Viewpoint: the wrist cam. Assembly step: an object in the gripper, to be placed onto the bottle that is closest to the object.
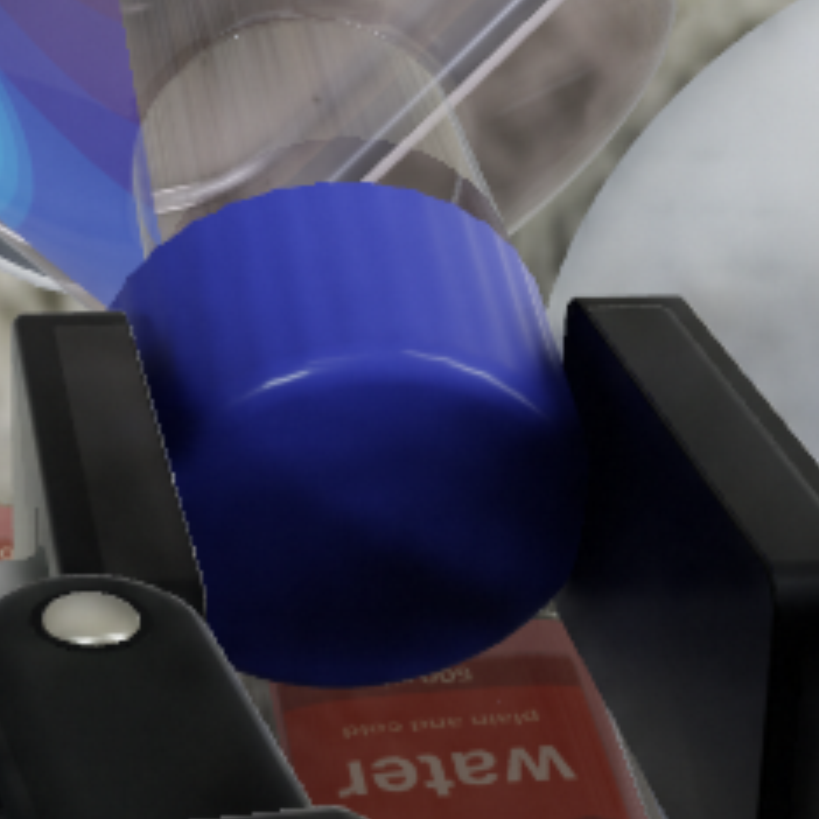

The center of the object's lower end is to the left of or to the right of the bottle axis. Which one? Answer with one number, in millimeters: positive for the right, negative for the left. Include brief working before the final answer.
Leading end at (318, 360), bottle at (334, 301)
Gap along the axis ≈ 6.6 mm
Pushed straight on, it lands at (305, 312)
Its miss has a component of 31.1 px to the left
Scale that way ≈ 14.31 px/mm
Offset = 31.1 / 14.31 = 2.2 mm
=> -2.2
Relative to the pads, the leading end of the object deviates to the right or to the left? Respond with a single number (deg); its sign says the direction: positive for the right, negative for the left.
0
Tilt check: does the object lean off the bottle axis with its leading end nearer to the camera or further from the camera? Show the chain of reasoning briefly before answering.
If it were straight, the object would be seen about 31° from end-on
It's seen about 43° from end-on
Its rear end leans 43 - 31 = 12° further from the camera, so its leading end points nearer to the camera
=> nearer
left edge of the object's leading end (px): (98, 412)
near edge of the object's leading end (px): (269, 190)
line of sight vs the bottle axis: 30 deg
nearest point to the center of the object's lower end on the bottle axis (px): (348, 348)
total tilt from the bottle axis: 12 deg
